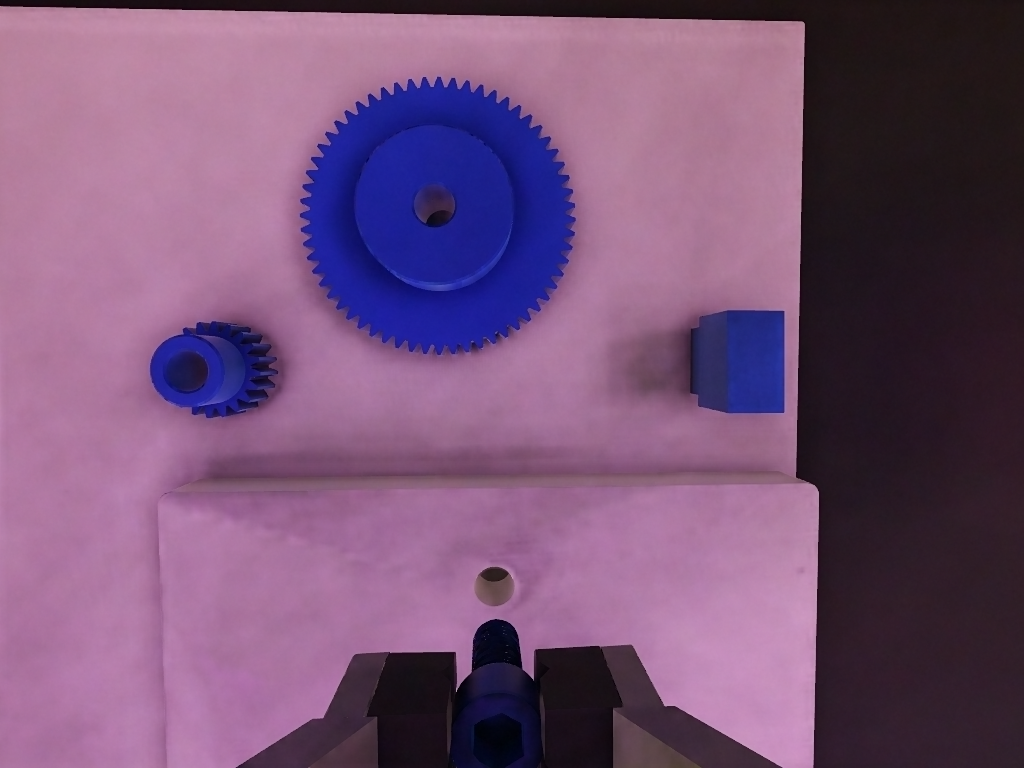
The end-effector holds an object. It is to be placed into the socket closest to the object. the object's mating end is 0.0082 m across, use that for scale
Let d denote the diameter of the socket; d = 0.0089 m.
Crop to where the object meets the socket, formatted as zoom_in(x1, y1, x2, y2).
zoom_in(360, 508, 620, 768)
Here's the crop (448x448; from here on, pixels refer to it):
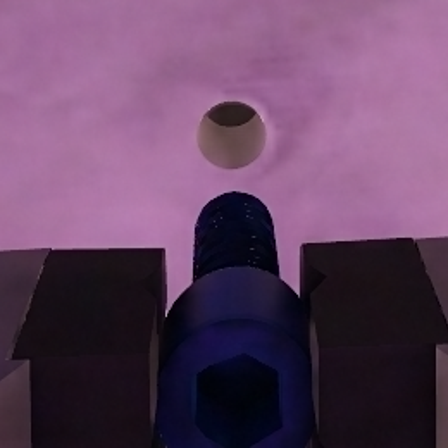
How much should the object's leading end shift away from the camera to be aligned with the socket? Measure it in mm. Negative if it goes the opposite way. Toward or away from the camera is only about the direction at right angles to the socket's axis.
1.7
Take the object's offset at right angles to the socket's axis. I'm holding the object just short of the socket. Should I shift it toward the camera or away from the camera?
I should shift it away from the camera.
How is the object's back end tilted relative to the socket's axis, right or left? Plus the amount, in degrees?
0°
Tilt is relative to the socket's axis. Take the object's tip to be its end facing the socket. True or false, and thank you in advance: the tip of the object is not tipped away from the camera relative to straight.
False
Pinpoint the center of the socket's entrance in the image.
[231, 135]
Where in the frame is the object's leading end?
[234, 228]
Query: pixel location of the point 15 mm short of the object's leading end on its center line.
[234, 310]
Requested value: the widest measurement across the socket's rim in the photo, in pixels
68
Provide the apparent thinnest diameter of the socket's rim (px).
66
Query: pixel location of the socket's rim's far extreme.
[232, 168]
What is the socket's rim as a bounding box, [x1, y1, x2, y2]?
[197, 102, 265, 168]
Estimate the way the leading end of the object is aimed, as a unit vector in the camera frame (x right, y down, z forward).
[-0.03, -0.01, 1.00]
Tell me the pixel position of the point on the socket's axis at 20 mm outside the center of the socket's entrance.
[232, 210]
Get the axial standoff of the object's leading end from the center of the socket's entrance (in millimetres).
27.1
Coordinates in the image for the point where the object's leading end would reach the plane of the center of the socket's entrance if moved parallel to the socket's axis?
[232, 123]
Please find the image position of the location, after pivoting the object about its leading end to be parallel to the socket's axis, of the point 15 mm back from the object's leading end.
[235, 315]
